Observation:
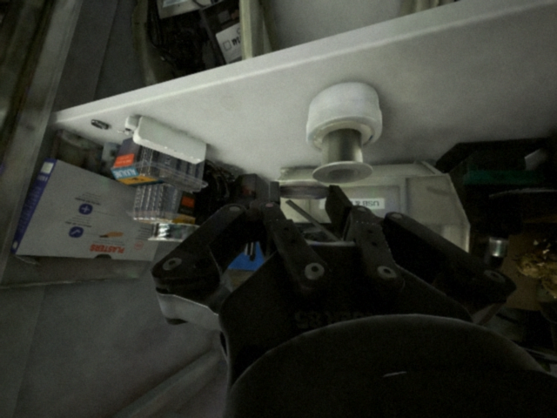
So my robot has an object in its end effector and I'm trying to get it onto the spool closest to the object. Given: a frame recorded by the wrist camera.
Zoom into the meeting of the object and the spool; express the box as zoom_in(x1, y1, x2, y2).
zoom_in(160, 60, 400, 300)
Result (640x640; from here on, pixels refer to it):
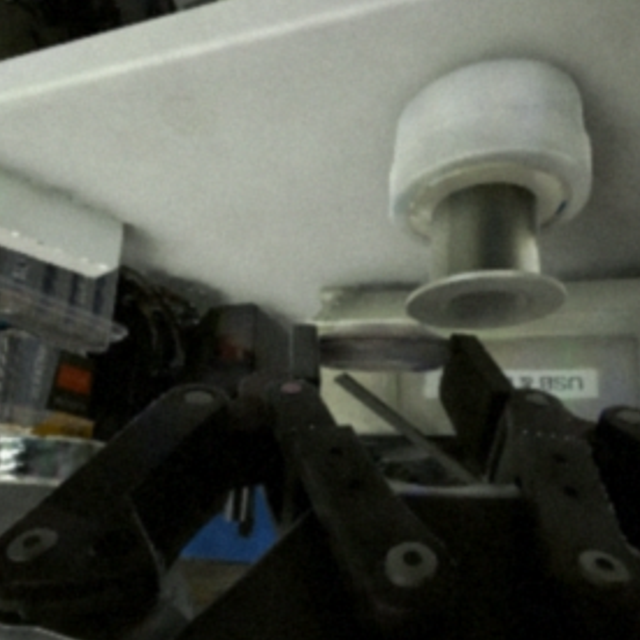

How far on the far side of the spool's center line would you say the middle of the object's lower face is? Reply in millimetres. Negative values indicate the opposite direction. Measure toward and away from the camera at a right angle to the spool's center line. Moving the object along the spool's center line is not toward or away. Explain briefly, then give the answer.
Leading end at (380, 330), spool at (483, 307)
Gap along the axis ≈ 5.6 mm
Pushed straight on, it lands at (381, 312)
Its miss has a component of 4.0 px away from the camera
Scale that way ≈ 1.18 px/mm
Offset = 4.0 / 1.18 = 3.4 mm
So: +3.4

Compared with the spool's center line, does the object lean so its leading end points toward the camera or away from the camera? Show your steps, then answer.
If it were straight, the object would be seen about 72° from end-on
It's seen about 81° from end-on
Its tail end leans 81 - 72 = 9° away from the camera, so its leading end points toward the camera
So: Toward
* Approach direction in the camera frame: [0.06, -0.98, 0.19]
